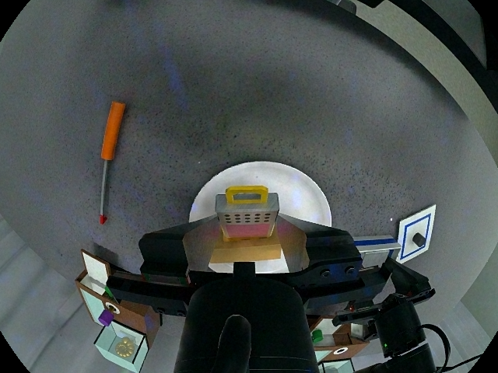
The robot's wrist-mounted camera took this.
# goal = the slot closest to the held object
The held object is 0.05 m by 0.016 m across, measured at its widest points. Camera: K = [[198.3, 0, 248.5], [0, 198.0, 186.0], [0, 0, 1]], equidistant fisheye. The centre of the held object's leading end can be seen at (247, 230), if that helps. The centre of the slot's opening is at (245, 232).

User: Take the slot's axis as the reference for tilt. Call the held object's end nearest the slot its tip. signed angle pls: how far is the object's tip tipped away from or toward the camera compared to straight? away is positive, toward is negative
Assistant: +9°
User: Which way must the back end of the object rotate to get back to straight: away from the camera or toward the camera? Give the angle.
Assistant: Away from the camera, 9°
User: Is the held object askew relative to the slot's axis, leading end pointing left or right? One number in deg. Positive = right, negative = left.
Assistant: -4
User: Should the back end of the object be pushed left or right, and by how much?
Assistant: Left, 4°
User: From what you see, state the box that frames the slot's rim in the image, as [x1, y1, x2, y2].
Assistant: [223, 223, 269, 241]
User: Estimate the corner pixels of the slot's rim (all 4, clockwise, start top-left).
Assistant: (223, 227), (268, 223), (269, 237), (223, 241)
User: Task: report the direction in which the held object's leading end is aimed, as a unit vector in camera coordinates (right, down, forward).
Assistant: [0.00, 0.52, 0.85]
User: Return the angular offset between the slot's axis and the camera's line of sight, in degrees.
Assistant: 26
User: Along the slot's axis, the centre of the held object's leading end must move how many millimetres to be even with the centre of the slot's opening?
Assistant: Unclear from this far: about 0 to 23 mm. A closer look would settle it.
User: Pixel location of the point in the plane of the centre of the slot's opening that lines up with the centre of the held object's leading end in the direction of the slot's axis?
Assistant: (248, 232)
